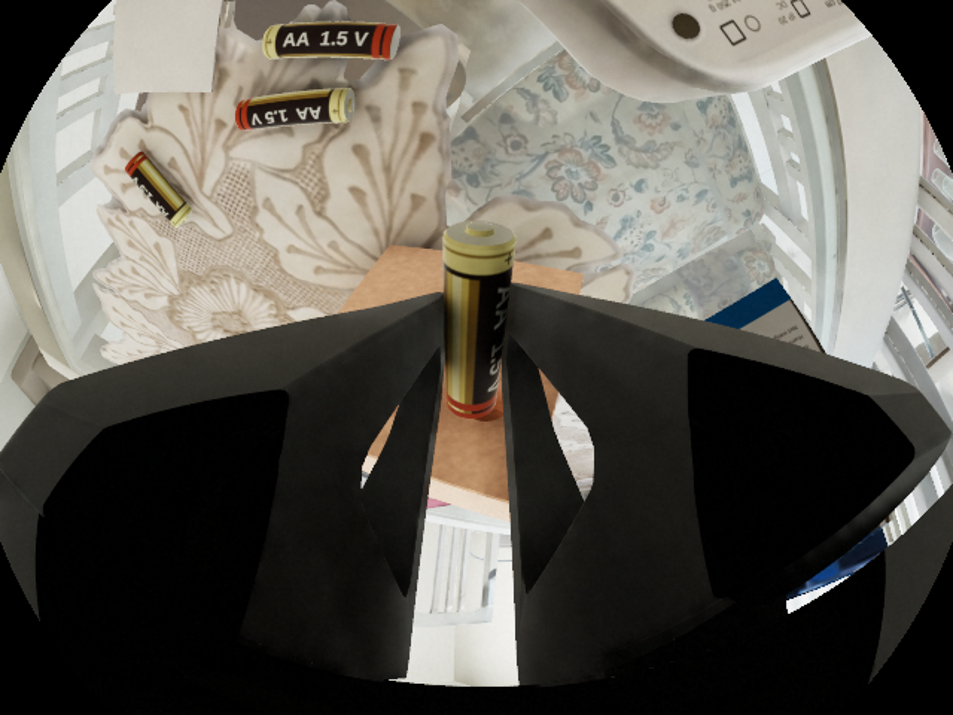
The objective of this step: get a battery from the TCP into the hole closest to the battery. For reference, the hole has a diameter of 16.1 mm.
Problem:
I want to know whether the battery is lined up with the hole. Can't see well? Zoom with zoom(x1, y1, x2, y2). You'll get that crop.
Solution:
zoom(320, 270, 620, 570)
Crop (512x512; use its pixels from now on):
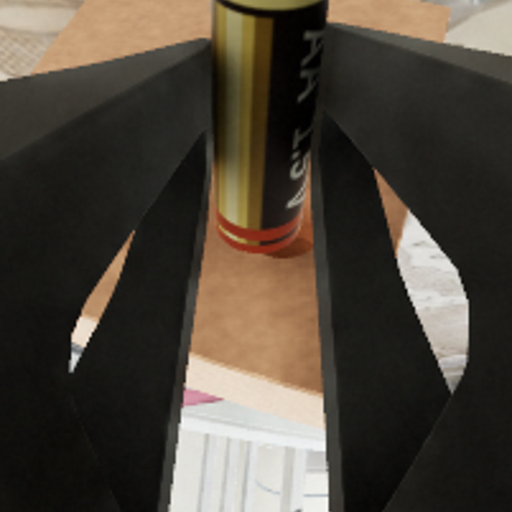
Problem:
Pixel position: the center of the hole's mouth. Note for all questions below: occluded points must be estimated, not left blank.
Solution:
(284, 219)
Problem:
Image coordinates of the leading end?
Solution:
(257, 222)
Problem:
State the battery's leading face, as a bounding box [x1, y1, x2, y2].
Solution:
[213, 191, 300, 256]
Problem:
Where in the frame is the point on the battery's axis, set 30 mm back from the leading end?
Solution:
(265, 71)
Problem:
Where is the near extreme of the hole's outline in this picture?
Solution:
(290, 258)
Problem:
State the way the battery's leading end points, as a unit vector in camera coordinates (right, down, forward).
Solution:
[-0.05, 0.74, 0.67]
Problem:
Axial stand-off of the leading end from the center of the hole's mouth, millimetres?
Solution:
11.4 mm
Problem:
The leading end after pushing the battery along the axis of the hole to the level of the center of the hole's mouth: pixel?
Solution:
(263, 253)
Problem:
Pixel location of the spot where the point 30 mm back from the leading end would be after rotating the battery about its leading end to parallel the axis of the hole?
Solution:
(234, 103)
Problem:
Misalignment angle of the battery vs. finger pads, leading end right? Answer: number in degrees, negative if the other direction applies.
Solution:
0
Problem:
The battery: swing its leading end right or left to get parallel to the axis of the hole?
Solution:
right
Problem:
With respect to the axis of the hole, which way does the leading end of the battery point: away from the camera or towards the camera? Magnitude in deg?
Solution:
towards, 11 degrees
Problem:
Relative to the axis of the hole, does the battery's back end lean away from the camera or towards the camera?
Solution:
away
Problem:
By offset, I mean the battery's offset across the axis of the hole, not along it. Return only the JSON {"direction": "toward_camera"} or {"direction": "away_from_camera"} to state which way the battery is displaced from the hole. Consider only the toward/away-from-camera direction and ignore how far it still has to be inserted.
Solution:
{"direction": "toward_camera"}
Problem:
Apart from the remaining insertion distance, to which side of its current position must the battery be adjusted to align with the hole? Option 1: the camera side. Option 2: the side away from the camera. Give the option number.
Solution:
2
